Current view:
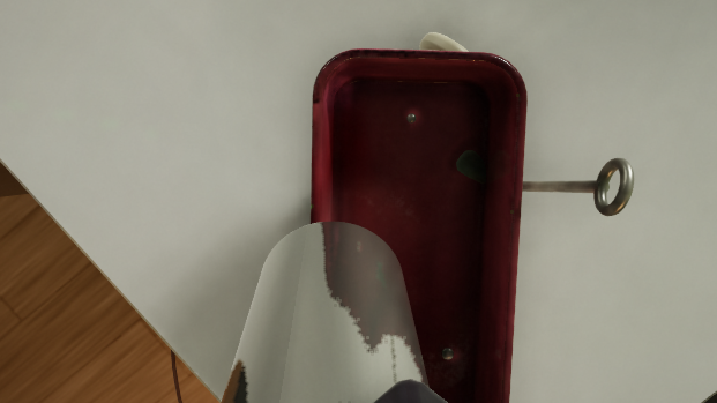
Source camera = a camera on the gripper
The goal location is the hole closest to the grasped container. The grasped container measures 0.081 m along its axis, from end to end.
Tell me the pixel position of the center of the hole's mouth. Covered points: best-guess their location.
(413, 267)
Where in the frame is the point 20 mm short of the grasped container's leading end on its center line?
(330, 341)
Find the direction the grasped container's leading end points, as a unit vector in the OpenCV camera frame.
[-0.02, -0.34, 0.94]
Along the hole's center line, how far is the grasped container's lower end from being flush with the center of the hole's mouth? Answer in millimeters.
Can't tell exactly from nearly end-on: roughly 0 to 12 mm. A look from the side would settle it.
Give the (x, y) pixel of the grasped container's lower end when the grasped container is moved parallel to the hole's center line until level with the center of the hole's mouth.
(334, 274)
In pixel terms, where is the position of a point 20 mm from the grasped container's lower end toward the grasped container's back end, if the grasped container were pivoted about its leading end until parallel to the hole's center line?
(325, 316)
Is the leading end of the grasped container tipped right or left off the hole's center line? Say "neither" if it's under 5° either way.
neither
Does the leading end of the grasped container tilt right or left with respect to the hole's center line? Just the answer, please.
left
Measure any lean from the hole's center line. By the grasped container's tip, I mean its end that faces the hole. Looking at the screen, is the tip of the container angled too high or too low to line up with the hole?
Too high
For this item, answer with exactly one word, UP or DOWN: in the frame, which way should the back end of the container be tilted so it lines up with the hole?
UP
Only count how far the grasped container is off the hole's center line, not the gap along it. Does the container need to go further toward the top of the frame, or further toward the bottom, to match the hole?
Further toward the top
